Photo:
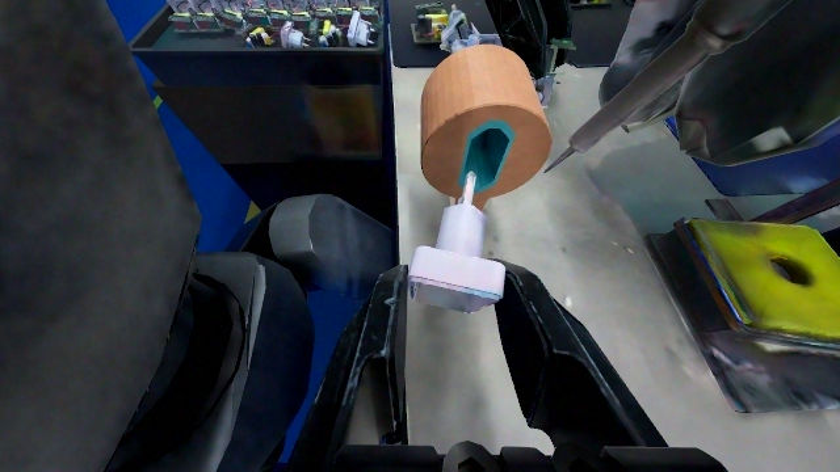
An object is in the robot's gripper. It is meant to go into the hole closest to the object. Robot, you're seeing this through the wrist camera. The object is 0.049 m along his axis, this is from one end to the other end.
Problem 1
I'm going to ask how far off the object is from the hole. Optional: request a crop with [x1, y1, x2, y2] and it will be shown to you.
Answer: [330, 70, 650, 390]
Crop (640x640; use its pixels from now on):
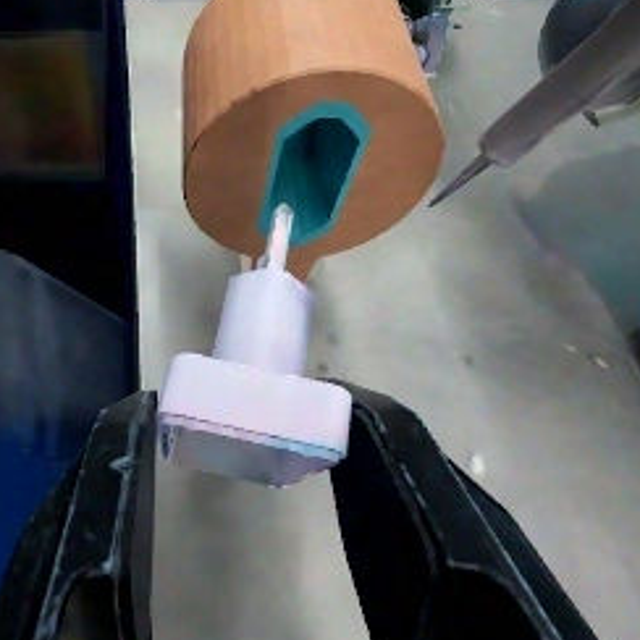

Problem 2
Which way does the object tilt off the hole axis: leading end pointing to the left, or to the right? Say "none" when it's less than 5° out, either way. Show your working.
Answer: Leading end at (274, 233)
30 mm back along its center line: (251, 364)
If it were straight, that would be at (289, 361)
The difference has a component of 38.9 px to the left
At about 5.4 px/mm, that's 38.9 / 5.4 = 7.2 mm
Its back end leans asin(7.2 / 30) = 14° that way, so its leading end points to the right
So: Right

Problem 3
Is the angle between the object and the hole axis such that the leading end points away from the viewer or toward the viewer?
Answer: Toward

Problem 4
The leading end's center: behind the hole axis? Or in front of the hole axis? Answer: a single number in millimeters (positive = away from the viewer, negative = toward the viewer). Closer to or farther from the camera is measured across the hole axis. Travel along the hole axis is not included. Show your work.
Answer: Leading end at (274, 233), hole at (307, 185)
Gap along the axis ≈ 15.1 mm
Pushed straight in, it lands at (269, 181)
Its miss has a component of 11.4 px toward the viewer
Scale that way ≈ 3.16 px/mm
Offset = 11.4 / 3.16 = 3.6 mm
So: -3.6
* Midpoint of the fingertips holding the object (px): (234, 390)
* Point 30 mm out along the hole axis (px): (325, 295)
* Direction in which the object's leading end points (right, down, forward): [0.22, -0.90, 0.37]
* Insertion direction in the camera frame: [0.00, -0.87, 0.49]
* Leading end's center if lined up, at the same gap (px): (316, 237)
